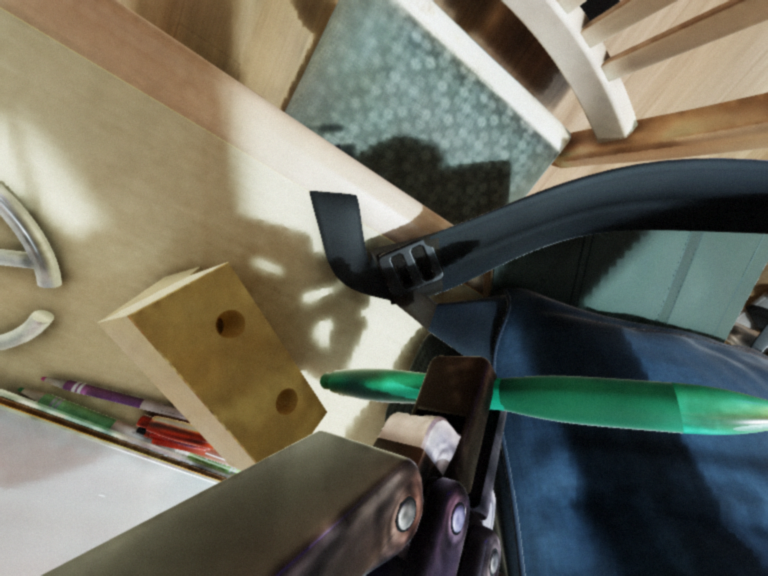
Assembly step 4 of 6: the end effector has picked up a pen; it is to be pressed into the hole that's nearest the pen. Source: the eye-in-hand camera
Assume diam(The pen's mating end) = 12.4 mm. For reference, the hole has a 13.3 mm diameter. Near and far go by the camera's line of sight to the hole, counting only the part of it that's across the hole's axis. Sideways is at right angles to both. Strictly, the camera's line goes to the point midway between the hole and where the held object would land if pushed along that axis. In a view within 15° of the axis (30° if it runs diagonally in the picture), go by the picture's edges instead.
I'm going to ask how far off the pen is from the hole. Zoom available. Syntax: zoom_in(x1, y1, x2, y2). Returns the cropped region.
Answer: zoom_in(230, 270, 410, 450)
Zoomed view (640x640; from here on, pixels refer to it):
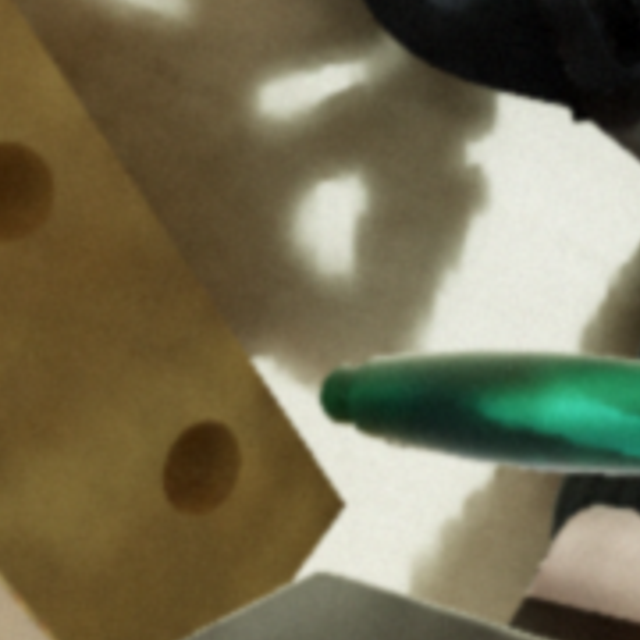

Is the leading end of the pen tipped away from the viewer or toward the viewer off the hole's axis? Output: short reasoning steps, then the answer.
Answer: If it were straight, the pen would be seen about 43° from end-on
It's seen about 40° from end-on
Its rear end leans 43 - 40 = 3° toward the viewer, so its leading end points away from the viewer
Final answer: Away

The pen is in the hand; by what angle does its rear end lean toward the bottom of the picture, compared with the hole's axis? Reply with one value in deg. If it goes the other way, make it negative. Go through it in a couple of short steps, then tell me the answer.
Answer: Leading end at (337,393)
30 mm back along its center line: (496,405)
If it were straight, that would be at (505,408)
The difference has a component of 1.1 px toward the top of the picture
At about 8.59 px/mm, that's 1.1 / 8.59 = 0.1 mm
Its rear end leans asin(0.1 / 30) = 0° that way
Final answer: 0

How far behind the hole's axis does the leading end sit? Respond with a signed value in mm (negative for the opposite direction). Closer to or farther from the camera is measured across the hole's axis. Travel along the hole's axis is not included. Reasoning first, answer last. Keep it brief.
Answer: Leading end at (337,393), hole at (203,467)
Gap along the axis ≈ 22.9 mm
Pushed straight in, it lands at (234,384)
Its miss has a component of 12.6 px away from the viewer
Scale that way ≈ 5.45 px/mm
Offset = 12.6 / 5.45 = 2.3 mm
Final answer: 2.3

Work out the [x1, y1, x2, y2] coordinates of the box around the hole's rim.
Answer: [163, 420, 240, 517]

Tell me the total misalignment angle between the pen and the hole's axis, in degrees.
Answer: 3
